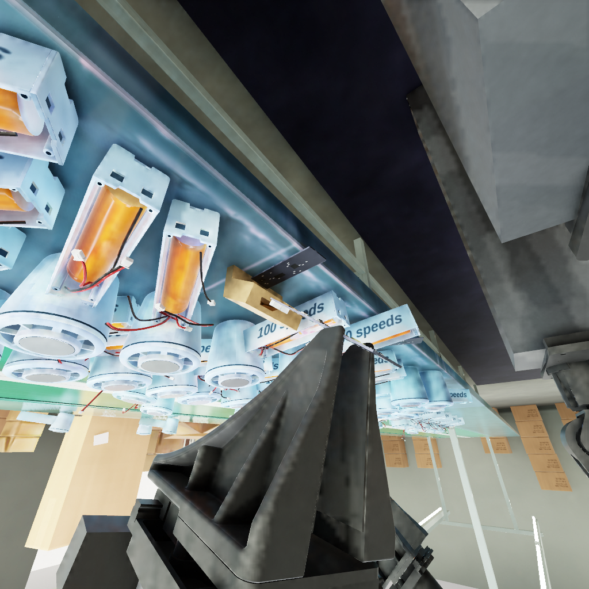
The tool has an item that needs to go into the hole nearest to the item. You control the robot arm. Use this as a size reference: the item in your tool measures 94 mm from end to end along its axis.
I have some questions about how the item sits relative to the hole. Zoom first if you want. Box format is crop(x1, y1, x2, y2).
crop(200, 200, 370, 370)
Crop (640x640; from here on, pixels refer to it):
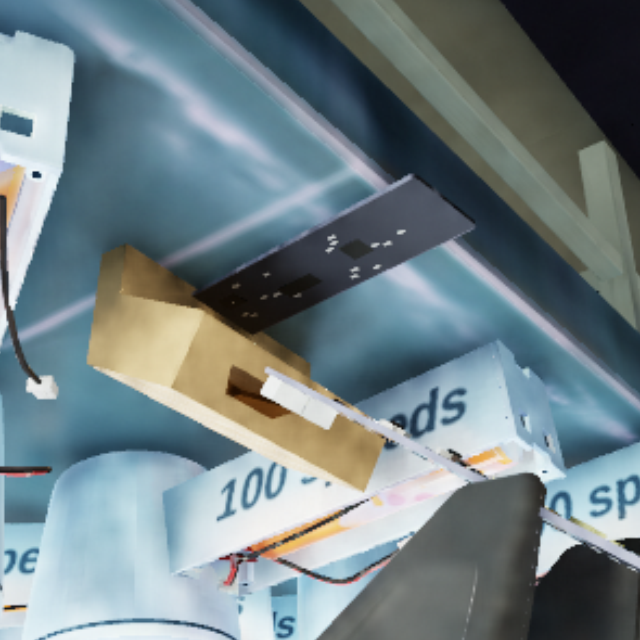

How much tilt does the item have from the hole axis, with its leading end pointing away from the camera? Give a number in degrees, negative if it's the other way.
17

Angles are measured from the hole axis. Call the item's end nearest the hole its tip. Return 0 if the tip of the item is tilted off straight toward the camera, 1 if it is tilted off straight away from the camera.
1

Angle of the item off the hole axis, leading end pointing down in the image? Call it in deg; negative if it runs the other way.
-7
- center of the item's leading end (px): (301, 400)
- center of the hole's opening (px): (262, 397)
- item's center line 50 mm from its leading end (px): (459, 486)
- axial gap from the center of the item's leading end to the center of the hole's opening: 1.13 cm
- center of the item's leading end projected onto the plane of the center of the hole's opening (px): (259, 389)
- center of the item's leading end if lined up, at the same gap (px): (304, 409)
